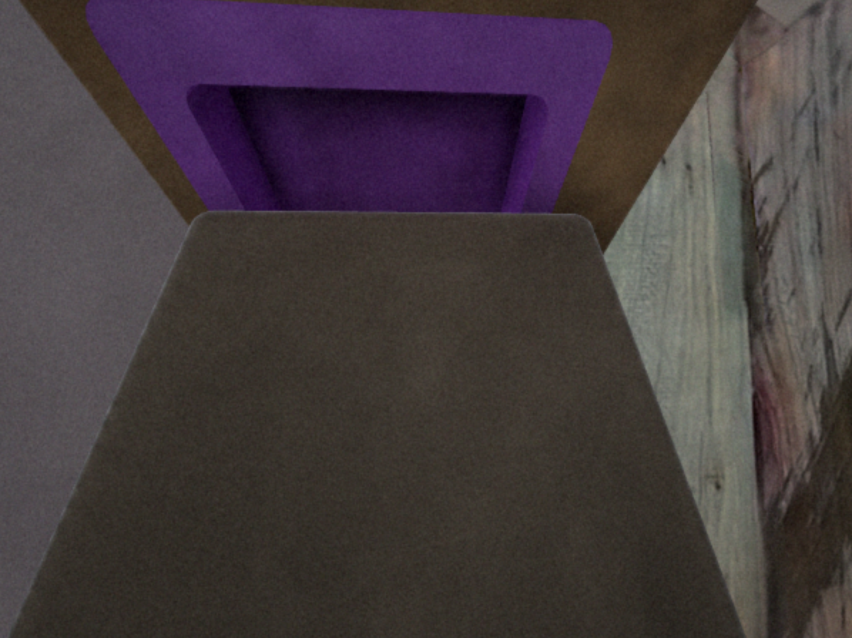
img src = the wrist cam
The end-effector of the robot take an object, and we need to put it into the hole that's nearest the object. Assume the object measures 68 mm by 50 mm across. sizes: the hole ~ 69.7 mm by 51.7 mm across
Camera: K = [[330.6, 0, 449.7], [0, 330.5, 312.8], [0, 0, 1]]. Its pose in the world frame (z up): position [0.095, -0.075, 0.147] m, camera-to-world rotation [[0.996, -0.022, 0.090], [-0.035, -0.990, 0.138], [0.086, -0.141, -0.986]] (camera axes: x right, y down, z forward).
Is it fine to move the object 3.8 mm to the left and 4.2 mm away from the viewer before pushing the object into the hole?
Not yet. That move goes the wrong way. Tilt the object's tail end 5 deg toward the viewer, pivoting on its leading end. Shift the object 3.8 mm to the left and 4.2 mm toward the viewer. Then guide it straight in.
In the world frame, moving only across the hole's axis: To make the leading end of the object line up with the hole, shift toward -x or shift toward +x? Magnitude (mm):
-x, 3.5 mm
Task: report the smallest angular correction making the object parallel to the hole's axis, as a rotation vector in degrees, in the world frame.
[-5, 0, 0]
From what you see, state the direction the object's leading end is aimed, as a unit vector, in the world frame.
[0.00, 0.93, -0.37]
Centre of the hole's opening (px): [394, 263]
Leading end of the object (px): [411, 327]
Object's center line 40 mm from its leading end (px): [412, 560]
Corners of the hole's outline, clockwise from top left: [175, 83], [554, 95], [485, 338], [318, 343]
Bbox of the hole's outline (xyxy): [175, 83, 554, 343]
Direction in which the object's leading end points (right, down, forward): [-0.06, -0.87, 0.49]
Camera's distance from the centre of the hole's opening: 7.6 cm
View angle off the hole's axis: 47 deg
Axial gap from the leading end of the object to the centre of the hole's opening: 14.5 mm
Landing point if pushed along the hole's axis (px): [410, 276]
